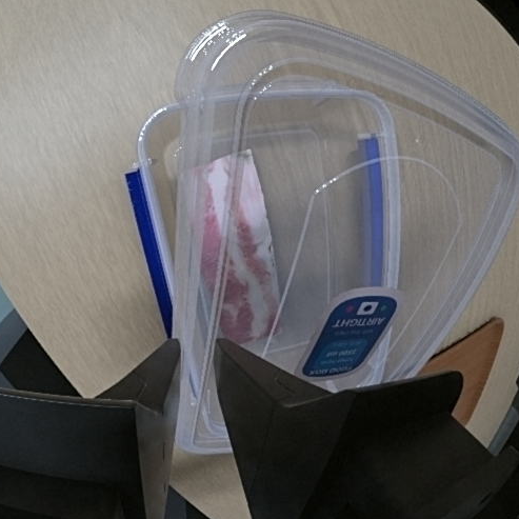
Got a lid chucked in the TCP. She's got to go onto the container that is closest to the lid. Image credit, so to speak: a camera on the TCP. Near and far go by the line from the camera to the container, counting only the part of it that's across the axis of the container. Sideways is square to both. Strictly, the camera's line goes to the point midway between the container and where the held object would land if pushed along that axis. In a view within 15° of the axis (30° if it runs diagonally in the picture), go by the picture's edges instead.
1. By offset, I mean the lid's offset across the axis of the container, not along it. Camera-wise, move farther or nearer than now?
Nearer

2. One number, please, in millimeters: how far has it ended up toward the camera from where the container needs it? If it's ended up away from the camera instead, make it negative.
-1.4 mm

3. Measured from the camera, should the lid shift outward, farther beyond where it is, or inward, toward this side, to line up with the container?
Inward

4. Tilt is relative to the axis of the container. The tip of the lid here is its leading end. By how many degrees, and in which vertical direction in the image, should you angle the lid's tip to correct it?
11° down

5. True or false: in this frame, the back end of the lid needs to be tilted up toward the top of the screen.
True

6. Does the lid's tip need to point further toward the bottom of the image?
Yes

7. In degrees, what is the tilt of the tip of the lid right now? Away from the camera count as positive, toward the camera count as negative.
-11°

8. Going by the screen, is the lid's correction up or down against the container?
The correction is down on the screen.

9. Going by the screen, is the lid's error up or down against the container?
The error is up on the screen.

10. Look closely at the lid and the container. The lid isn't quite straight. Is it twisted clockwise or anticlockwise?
clockwise
